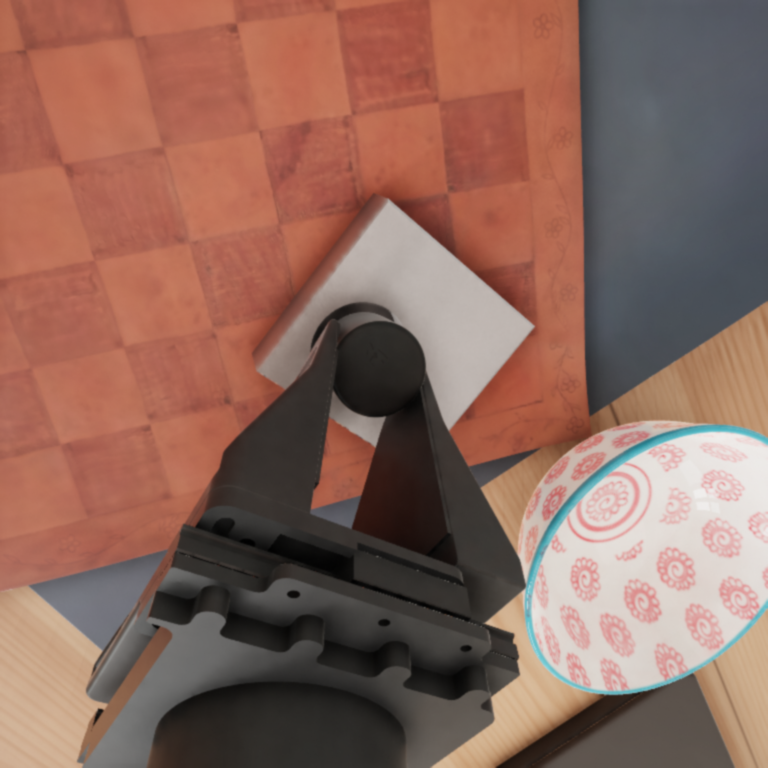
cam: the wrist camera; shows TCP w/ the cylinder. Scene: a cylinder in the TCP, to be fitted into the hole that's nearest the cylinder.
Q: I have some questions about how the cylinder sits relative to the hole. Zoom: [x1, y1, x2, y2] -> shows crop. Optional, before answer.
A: [260, 260, 470, 470]
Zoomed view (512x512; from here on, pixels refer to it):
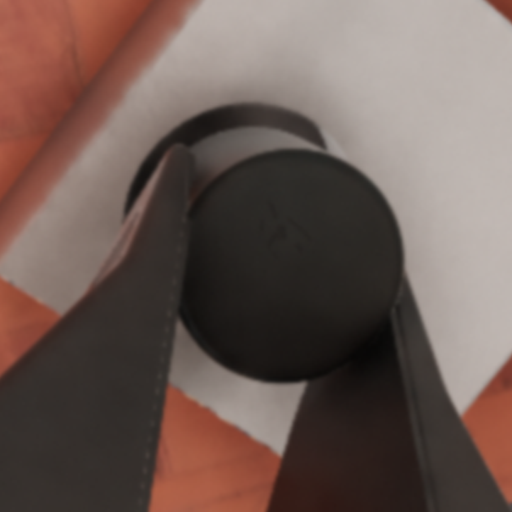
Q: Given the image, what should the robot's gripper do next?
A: Tilt the cylinder's back end 8.0° toward the bottom of the picture, pivoting on its leading end. Then push it straight in.
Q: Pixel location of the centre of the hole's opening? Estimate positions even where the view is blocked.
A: [243, 221]
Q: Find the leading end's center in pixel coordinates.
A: [249, 233]
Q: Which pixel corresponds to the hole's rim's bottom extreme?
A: [245, 333]
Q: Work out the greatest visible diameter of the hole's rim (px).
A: 243 px
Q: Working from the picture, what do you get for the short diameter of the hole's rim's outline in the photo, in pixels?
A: 223 px
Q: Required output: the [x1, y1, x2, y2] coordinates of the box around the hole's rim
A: [123, 103, 359, 334]
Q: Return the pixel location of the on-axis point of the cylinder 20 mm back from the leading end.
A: [285, 263]
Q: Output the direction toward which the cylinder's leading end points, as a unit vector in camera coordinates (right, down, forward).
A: [-0.25, -0.23, 0.94]
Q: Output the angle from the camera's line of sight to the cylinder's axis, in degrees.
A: 16.6°
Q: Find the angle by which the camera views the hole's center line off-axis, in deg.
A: 23.0°
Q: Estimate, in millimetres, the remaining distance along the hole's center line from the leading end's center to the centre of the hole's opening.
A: 4.5 mm
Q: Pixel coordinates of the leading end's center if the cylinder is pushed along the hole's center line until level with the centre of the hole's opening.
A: [242, 222]
